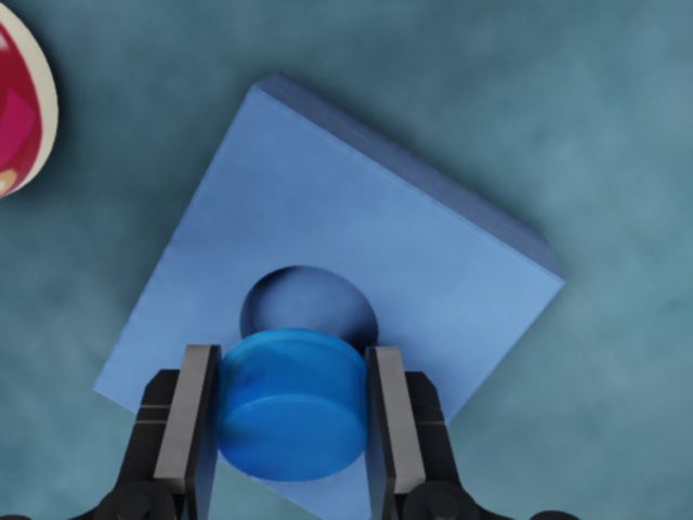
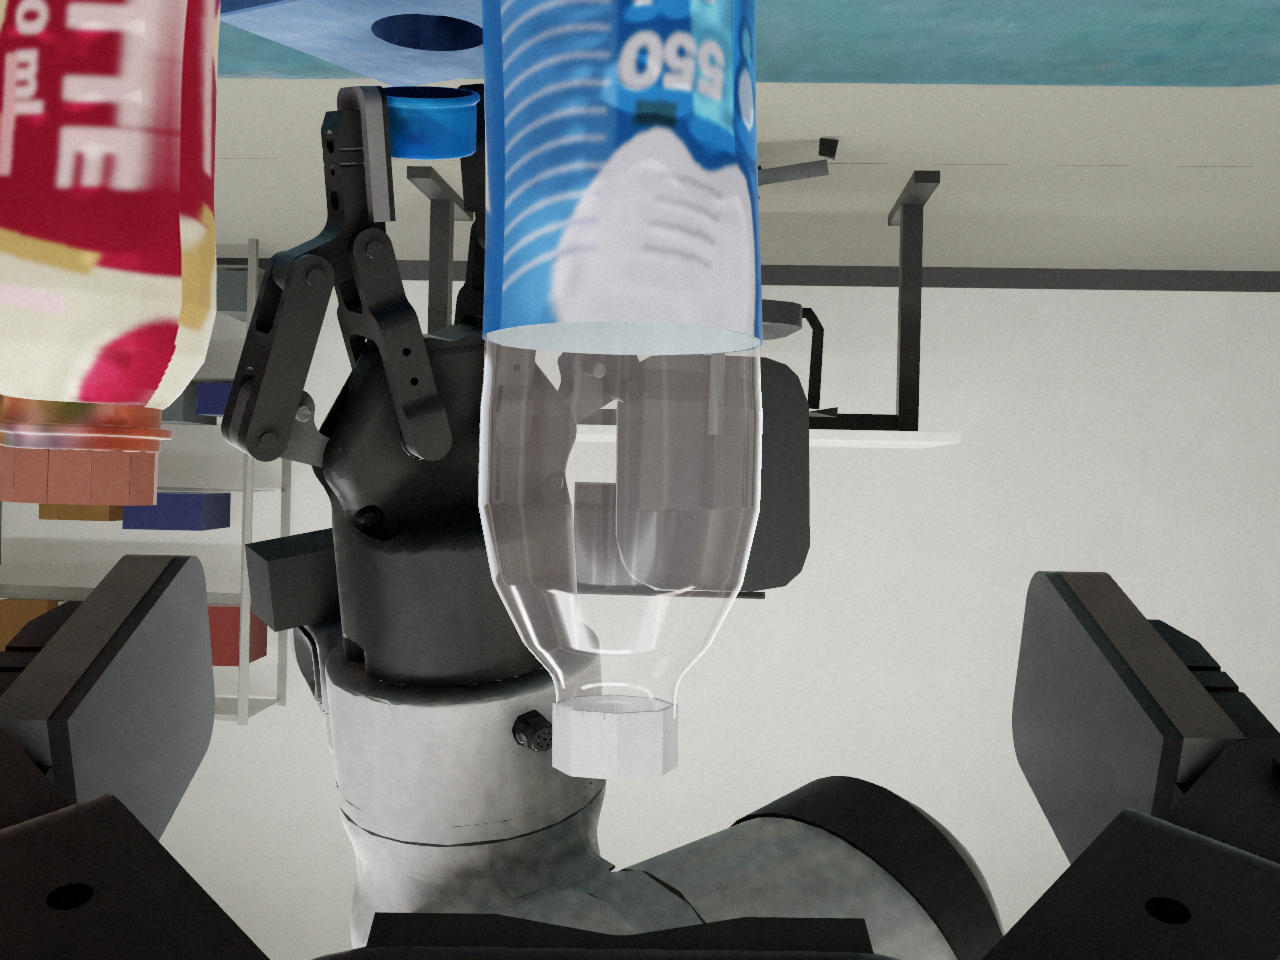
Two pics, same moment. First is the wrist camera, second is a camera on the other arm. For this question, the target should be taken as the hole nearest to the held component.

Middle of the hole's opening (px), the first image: (308, 330)
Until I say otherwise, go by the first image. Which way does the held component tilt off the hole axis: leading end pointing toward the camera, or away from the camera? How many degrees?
15 degrees toward
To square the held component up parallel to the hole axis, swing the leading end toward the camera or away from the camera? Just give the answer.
Away
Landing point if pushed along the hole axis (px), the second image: (425, 35)
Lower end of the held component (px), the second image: (424, 91)
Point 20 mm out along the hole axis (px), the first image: (292, 374)
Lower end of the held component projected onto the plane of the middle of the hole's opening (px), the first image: (306, 340)
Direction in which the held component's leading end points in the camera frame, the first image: [-0.04, -0.64, 0.77]
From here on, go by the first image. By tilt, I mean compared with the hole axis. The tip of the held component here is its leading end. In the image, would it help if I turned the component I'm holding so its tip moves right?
Yes
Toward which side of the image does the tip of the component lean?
Left
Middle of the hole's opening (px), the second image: (430, 33)
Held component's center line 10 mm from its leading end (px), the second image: (424, 126)
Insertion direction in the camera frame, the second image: [0.02, -1.00, 0.00]
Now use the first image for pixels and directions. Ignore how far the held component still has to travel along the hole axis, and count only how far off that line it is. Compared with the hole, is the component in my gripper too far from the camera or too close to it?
It's too far from the camera.
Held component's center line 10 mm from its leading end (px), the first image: (292, 413)
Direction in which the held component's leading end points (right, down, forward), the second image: [0.04, -0.94, -0.35]
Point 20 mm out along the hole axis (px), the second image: (428, 102)
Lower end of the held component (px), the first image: (293, 376)
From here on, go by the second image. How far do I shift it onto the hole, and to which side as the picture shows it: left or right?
1.3 mm to the right
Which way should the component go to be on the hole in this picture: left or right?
right
